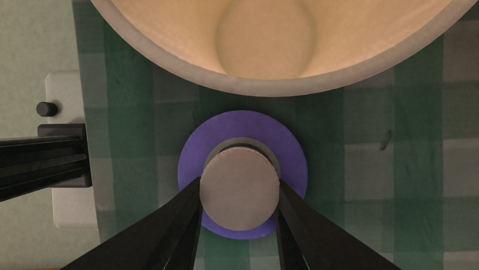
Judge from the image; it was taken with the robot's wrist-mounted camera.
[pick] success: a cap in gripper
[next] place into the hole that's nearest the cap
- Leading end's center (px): (239, 183)
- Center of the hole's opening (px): (241, 176)
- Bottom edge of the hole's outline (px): (241, 208)
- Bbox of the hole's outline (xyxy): [208, 143, 274, 208]
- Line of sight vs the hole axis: 13.4°
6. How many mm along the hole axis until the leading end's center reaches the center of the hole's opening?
Unclear when looking along the axis: about 9 to 23 mm. A side view would settle it.
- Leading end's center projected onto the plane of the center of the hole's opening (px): (241, 176)
